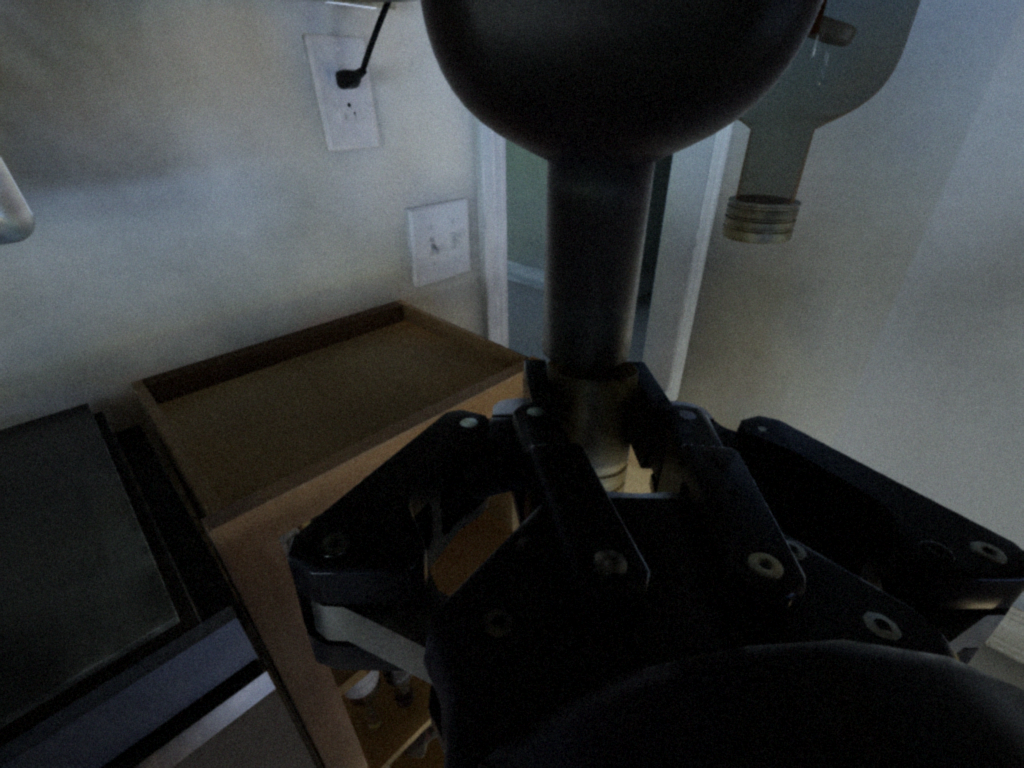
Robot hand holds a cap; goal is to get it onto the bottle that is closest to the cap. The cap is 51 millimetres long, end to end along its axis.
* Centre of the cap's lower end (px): (592, 366)
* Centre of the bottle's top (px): (585, 348)
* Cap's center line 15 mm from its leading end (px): (588, 407)
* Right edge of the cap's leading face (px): (638, 370)
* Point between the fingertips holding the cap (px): (581, 385)
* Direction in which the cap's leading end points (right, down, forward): [0.04, -0.94, -0.33]
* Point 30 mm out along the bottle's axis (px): (579, 422)
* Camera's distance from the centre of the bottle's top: 15.8 cm
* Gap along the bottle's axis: 4.7 mm
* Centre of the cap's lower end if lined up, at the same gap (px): (584, 361)
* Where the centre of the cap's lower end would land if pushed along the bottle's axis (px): (593, 353)
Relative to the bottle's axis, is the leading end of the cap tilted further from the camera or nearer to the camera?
Further
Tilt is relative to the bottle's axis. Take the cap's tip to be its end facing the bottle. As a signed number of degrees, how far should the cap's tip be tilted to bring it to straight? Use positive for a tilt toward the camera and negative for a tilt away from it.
+12°
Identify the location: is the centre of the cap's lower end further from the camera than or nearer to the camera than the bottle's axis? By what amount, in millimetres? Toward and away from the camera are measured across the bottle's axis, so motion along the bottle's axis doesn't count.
3.0 mm nearer
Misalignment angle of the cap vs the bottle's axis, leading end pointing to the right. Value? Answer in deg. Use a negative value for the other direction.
1
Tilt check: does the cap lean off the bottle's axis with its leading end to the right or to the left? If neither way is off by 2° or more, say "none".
none
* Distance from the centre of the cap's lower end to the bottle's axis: 4.1 mm
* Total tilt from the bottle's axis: 12°
